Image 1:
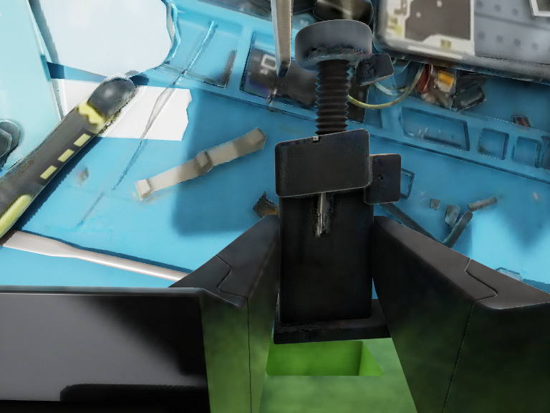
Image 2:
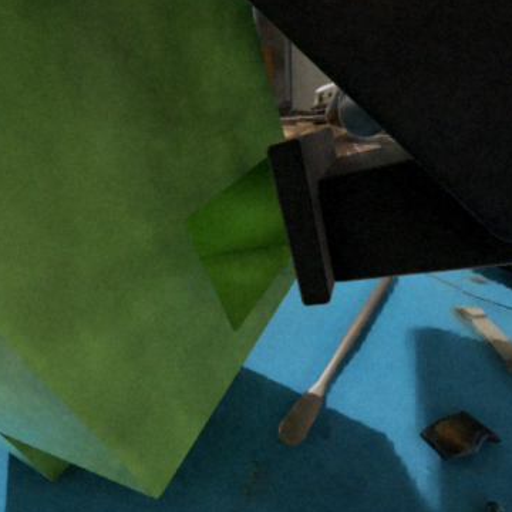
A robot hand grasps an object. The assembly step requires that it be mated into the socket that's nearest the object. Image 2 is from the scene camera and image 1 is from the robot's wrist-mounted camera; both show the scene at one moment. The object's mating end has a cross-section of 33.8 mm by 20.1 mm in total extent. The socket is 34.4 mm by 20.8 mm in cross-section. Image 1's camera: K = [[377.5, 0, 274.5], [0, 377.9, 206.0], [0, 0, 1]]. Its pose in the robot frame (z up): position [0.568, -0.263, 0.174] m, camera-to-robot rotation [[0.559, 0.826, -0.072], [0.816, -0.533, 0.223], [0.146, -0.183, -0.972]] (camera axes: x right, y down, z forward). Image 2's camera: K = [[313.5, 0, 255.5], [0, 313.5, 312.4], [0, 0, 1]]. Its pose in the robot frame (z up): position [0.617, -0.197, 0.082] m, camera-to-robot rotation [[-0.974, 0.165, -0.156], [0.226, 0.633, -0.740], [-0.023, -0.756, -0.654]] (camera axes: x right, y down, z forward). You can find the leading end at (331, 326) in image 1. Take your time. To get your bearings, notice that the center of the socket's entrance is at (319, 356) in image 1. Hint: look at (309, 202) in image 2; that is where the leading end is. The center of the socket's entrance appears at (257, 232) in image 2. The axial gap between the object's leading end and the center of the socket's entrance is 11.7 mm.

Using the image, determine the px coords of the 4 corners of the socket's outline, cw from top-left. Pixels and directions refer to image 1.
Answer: (261, 337), (362, 340), (387, 377), (266, 375)

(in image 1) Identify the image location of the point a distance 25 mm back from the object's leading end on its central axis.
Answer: (329, 242)

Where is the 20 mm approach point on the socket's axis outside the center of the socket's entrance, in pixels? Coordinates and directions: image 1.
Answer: (327, 294)

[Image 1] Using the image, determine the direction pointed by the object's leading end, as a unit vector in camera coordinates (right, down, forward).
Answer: [0.05, 0.99, 0.14]

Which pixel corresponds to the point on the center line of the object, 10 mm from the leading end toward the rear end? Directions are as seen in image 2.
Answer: (376, 187)

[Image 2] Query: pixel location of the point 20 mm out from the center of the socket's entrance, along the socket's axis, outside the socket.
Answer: (368, 211)

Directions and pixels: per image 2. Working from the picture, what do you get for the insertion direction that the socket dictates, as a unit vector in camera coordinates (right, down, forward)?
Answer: [-0.85, 0.02, 0.53]

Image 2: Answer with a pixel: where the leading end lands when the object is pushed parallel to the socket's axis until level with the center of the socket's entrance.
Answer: (247, 216)

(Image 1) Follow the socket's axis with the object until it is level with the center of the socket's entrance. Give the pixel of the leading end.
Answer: (327, 363)

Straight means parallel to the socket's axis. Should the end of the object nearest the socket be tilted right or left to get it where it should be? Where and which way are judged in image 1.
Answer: left

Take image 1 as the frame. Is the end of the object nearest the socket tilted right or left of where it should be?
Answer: right

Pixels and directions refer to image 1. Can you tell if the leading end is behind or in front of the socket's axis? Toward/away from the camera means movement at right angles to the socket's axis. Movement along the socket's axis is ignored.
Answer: in front

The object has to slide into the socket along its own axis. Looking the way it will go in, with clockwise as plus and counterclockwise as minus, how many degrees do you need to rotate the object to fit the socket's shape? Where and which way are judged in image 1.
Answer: -7°

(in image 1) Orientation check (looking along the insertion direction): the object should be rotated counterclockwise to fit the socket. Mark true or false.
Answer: True

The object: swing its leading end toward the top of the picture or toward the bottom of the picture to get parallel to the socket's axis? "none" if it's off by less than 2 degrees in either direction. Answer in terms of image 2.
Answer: none

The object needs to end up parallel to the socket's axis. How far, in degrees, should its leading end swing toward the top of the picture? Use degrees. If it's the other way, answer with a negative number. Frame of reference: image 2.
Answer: 1
